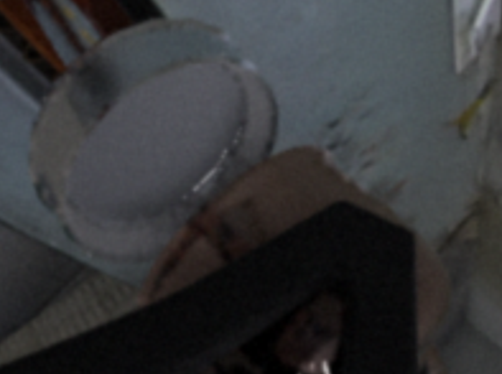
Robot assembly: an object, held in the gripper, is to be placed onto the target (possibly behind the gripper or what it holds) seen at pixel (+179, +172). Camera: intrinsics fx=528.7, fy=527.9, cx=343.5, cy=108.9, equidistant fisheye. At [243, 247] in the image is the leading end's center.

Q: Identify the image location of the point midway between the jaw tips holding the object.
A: [360, 285]
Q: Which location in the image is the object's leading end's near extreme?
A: [204, 203]
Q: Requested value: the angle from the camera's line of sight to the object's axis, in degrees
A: 69 degrees
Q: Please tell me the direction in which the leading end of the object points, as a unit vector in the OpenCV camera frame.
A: [-0.72, -0.58, 0.39]
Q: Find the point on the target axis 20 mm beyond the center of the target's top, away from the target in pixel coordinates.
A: [238, 239]
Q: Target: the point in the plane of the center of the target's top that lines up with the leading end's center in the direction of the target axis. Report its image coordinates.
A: [209, 210]
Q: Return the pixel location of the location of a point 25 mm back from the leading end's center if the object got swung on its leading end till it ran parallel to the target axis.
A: [321, 330]
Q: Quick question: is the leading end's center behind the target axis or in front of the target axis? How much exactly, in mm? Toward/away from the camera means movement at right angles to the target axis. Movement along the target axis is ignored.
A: behind, 17.6 mm
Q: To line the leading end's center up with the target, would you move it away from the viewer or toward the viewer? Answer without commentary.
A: toward
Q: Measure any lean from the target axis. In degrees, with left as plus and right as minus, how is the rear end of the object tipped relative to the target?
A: -2°
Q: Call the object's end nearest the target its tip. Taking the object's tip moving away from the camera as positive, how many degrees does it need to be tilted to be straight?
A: 7°
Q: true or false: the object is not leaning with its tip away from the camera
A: true
